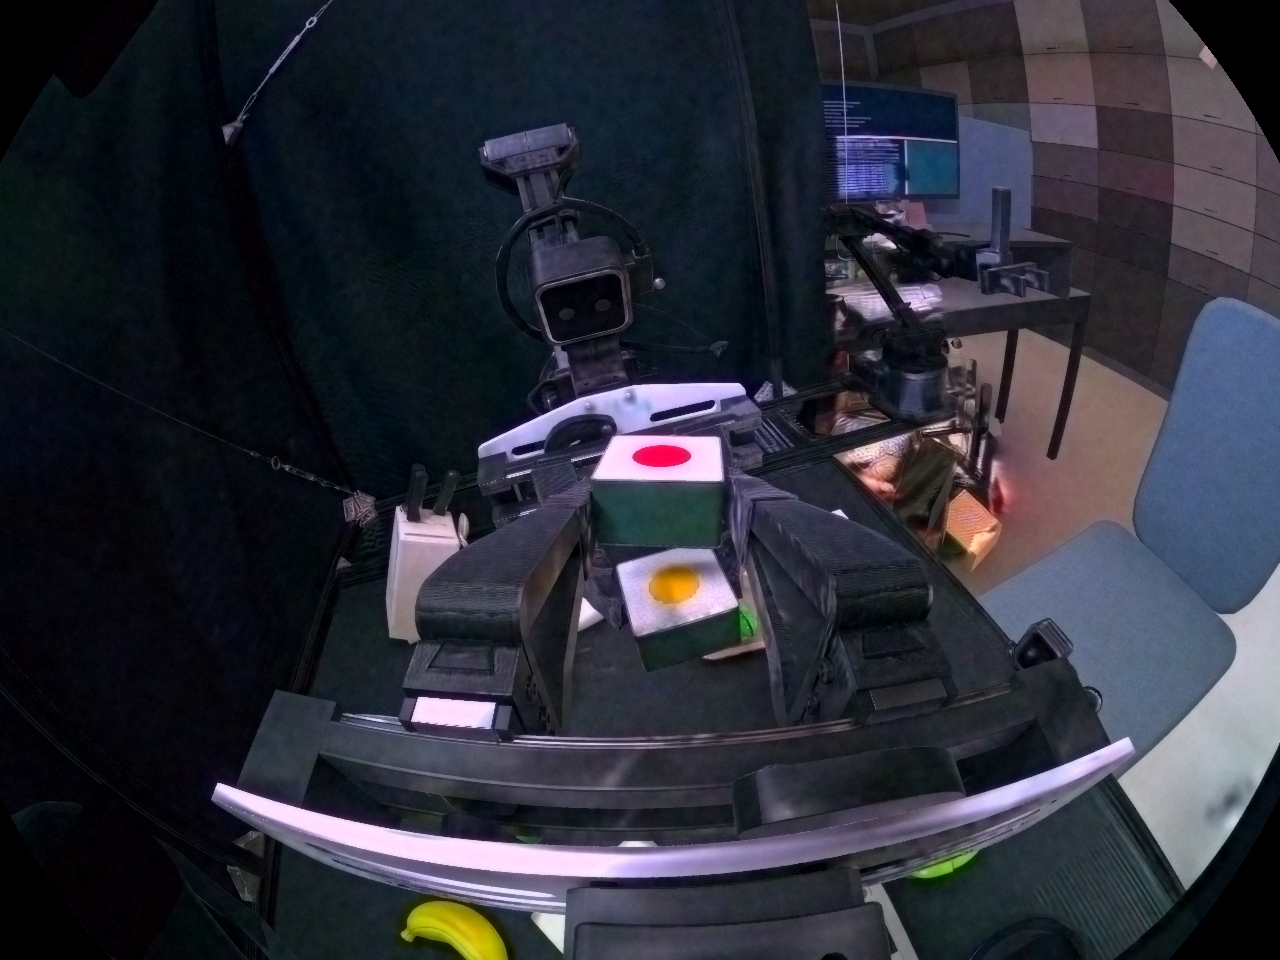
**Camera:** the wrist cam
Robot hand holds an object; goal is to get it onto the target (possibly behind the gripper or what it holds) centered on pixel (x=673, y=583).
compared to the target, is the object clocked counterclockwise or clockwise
clockwise

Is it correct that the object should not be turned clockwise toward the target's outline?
Yes

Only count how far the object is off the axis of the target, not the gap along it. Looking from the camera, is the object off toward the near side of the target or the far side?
Far side

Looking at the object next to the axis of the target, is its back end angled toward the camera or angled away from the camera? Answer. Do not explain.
away

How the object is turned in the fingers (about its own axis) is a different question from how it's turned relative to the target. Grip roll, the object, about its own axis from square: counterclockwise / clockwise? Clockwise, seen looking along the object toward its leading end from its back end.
clockwise

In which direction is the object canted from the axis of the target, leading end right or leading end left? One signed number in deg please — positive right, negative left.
-8.5

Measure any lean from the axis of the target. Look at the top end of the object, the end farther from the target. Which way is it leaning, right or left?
Right

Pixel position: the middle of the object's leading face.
x=662, y=517

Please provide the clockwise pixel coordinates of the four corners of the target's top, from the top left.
x=613, y=562, x=707, y=537, x=742, y=606, x=632, y=638

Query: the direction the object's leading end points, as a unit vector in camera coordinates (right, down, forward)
[0.03, 0.91, 0.41]

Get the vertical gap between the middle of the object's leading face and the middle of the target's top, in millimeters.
27.7 mm
